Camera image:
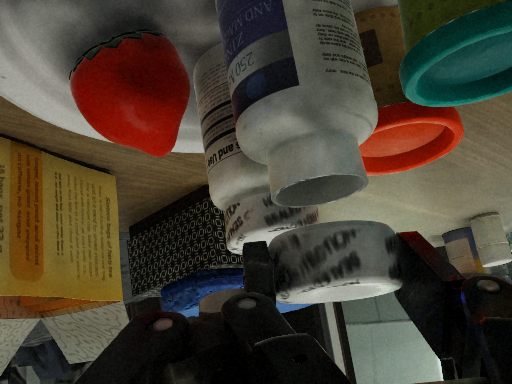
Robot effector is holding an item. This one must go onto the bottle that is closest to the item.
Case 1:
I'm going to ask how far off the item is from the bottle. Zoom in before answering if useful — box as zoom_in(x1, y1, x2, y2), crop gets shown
zoom_in(240, 90, 470, 320)
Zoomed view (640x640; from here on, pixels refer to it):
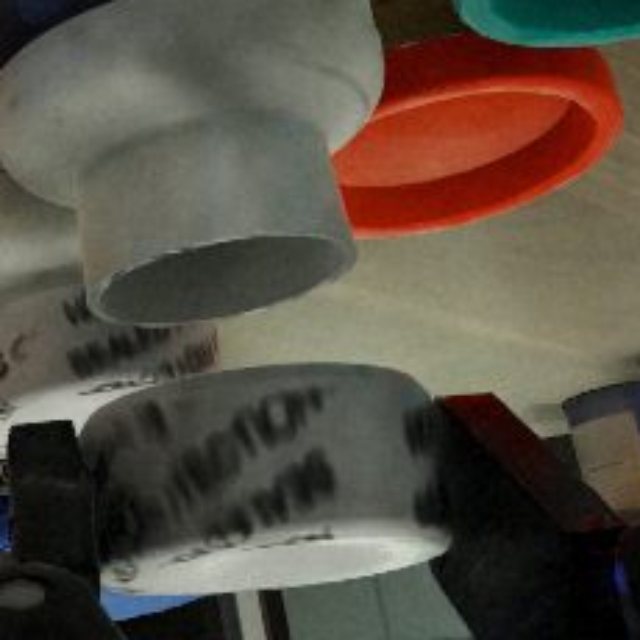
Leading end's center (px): [251, 407]
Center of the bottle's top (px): [221, 283]
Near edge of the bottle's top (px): [212, 239]
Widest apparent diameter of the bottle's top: 274 px
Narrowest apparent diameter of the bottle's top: 81 px
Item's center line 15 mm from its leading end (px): [268, 544]
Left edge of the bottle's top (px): [86, 309]
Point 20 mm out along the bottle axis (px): [255, 456]
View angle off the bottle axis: 73°
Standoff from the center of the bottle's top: 15 mm
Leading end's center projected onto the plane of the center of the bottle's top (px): [226, 282]
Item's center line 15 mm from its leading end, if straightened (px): [278, 542]

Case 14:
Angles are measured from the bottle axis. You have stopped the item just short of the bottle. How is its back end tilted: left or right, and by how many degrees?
Left, 4°

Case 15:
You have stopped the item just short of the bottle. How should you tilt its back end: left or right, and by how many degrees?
Right, 4°
